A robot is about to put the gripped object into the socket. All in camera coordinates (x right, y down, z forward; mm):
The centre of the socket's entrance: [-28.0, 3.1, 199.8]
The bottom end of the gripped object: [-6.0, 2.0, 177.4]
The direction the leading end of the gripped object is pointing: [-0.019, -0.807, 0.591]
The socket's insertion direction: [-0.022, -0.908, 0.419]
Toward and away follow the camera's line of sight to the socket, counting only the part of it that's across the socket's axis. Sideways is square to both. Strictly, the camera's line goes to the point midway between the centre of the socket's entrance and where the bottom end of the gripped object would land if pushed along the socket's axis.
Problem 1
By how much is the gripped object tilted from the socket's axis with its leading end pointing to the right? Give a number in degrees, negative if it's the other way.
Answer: 1.1
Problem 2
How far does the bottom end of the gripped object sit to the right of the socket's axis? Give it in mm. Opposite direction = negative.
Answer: 20
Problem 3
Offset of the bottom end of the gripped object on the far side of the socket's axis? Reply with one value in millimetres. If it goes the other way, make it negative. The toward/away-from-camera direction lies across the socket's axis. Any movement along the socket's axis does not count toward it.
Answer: -23
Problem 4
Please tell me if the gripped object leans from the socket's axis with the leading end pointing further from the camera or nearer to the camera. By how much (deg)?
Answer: Further, 11.4°
